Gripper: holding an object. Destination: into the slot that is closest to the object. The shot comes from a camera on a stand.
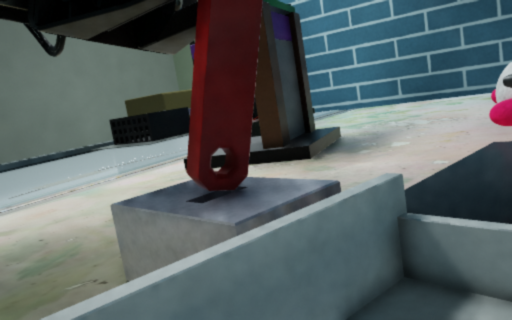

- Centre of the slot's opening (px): [217, 194]
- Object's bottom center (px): [216, 188]
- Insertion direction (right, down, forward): [0.16, 0.98, 0.15]
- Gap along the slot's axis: 2 mm
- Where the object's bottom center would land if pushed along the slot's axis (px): [217, 193]
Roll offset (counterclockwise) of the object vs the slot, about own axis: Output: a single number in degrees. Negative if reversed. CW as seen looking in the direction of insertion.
-10
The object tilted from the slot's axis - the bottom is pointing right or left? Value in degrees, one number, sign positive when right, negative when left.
-14
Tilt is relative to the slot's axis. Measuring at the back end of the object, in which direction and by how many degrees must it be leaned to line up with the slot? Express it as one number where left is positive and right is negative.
+14°
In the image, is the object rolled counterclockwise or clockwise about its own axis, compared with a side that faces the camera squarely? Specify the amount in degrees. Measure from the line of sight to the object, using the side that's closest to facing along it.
Counterclockwise, 30 degrees
